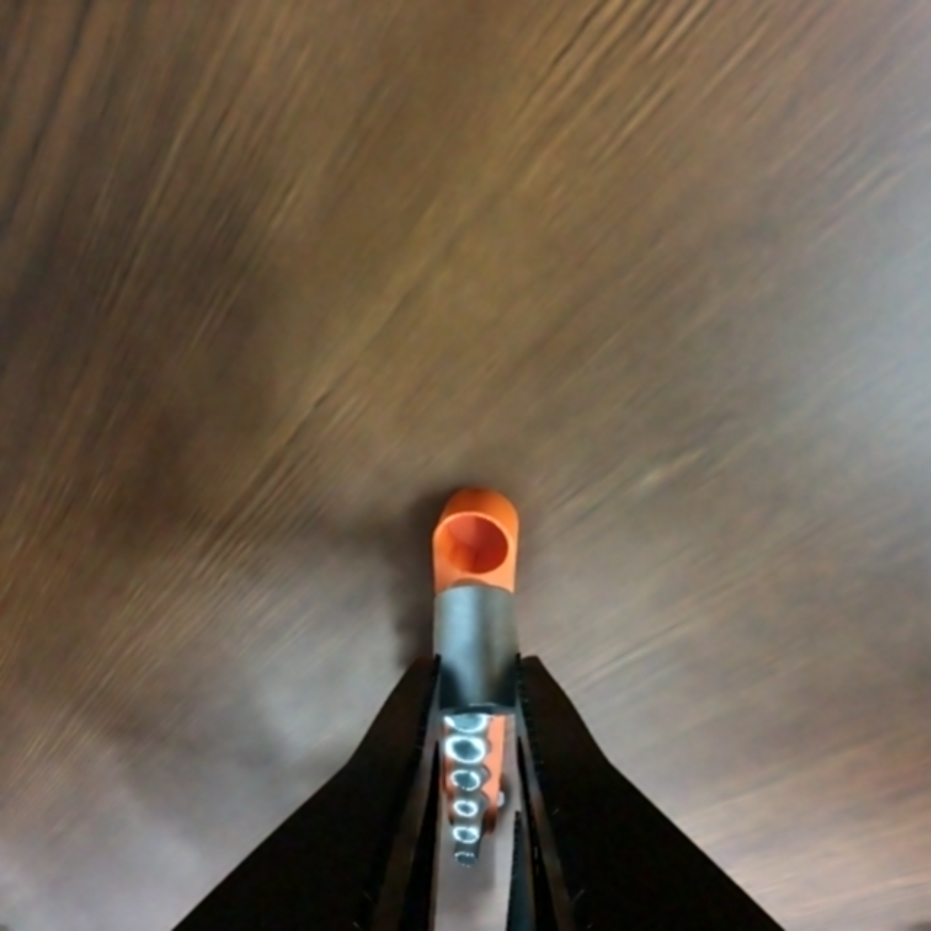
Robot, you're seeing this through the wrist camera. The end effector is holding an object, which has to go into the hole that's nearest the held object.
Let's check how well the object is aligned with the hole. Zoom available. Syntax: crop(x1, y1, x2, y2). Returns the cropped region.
crop(350, 430, 700, 780)
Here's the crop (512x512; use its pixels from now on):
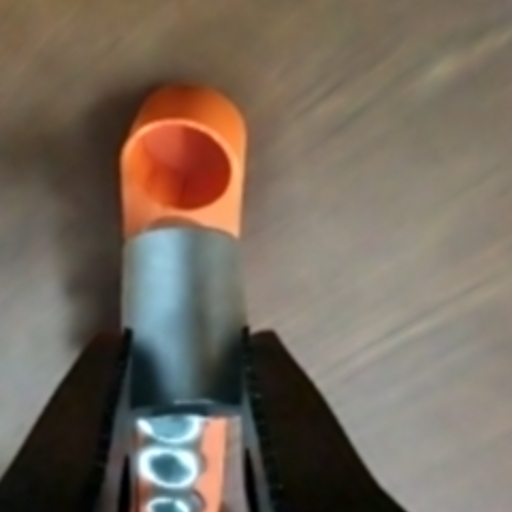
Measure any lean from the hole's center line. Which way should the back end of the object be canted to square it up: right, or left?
It should be canted left.
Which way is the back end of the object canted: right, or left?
It's canted right.
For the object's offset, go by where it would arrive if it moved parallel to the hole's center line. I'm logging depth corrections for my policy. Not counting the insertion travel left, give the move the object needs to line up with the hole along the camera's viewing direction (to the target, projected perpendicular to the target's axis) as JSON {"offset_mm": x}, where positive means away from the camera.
{"offset_mm": 1.2}
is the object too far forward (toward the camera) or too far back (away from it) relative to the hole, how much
too far forward, 1.2 mm
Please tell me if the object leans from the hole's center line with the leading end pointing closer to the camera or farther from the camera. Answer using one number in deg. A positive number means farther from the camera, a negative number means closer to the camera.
-29
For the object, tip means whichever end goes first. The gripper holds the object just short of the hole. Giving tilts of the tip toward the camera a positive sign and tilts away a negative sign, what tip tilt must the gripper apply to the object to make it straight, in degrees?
-29°
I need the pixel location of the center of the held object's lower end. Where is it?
(182, 244)
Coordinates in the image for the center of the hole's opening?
(179, 168)
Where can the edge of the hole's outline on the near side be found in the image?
(190, 125)
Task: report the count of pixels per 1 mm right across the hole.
6.5
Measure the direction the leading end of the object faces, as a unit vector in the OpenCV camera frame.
[-0.02, -0.84, 0.54]
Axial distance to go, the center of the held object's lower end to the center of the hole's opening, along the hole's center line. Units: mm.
17.7 mm
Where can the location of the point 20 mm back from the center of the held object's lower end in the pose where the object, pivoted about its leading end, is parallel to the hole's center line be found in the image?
(153, 364)
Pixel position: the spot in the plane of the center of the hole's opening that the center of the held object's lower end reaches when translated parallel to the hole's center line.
(201, 167)
